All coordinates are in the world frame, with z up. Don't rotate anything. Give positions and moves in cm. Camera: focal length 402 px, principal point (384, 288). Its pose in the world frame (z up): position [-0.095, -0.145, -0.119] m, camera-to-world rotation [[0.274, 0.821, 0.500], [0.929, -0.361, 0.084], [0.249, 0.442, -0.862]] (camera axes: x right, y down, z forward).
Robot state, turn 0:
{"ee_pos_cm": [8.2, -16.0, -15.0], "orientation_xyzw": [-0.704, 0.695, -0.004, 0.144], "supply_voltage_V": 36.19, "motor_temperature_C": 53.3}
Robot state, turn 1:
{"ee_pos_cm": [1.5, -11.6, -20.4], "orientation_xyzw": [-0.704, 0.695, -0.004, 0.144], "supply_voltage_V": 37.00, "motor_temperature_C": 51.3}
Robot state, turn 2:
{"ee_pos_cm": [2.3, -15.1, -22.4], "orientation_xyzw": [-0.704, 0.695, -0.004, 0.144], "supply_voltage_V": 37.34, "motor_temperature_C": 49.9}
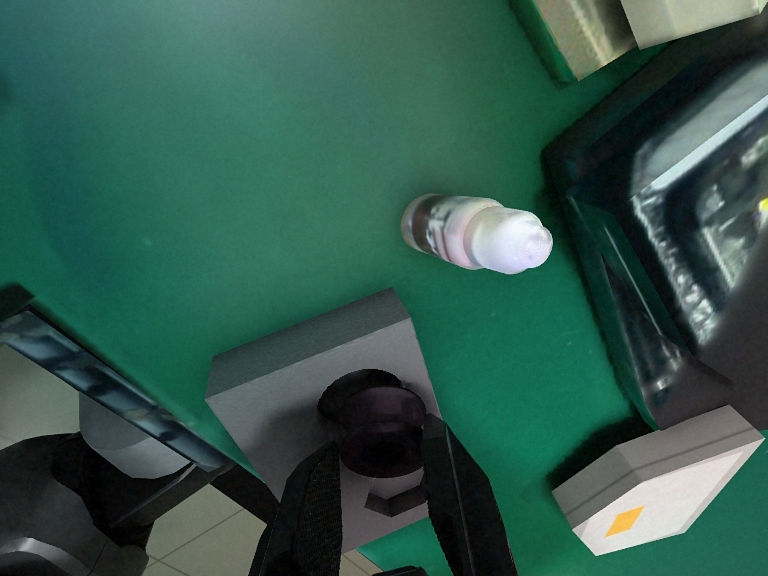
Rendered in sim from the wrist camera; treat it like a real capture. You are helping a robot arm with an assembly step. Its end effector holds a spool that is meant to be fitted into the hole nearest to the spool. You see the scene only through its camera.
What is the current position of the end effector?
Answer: [2.3, -15.1, -22.4]
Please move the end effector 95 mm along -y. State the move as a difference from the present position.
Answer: [0.0, -9.5, 0.0]
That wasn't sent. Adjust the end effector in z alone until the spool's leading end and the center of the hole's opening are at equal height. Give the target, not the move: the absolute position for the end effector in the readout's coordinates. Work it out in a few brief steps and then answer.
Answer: Now at [2.3, -15.1, -22.4]
Move by [0.0, 0.0, -0.5]
x: 2.3 + 0.0 = 2.3
y: -15.1 + 0.0 = -15.1
z: -22.4 - 0.5 = -22.9
Answer: [2.3, -15.1, -22.9]
